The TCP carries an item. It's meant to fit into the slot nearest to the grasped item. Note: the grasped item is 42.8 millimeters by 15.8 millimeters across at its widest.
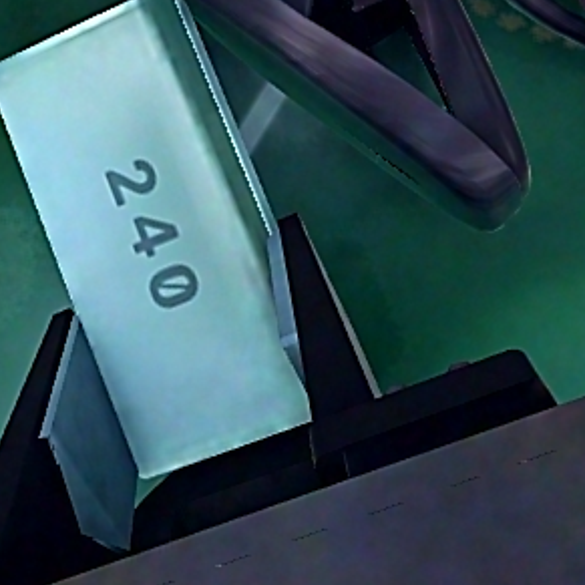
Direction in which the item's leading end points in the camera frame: [0.37, 0.92, -0.10]
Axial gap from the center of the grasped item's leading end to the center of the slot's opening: 0.0114 m
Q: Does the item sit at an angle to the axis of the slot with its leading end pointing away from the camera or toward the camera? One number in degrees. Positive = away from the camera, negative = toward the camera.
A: -13
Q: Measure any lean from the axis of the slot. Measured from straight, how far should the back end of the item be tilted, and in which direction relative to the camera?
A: 13°, toward the camera
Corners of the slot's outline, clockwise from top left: [176, 506], [371, 438], [380, 478], [166, 552]
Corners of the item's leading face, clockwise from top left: [159, 462], [346, 394], [344, 411], [139, 484]
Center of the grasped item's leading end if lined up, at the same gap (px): [249, 443]
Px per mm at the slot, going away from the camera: 2.4
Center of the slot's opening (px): [271, 493]
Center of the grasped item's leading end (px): [245, 438]
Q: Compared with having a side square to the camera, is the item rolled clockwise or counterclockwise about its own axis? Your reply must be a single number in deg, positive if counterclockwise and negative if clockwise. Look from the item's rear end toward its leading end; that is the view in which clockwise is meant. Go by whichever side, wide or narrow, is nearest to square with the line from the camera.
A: -13
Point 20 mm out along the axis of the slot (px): [232, 404]
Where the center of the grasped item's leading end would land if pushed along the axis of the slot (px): [267, 488]
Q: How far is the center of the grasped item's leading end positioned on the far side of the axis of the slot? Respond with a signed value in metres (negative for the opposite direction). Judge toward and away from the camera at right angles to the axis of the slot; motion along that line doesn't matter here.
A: 0.0027
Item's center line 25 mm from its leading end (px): [199, 321]
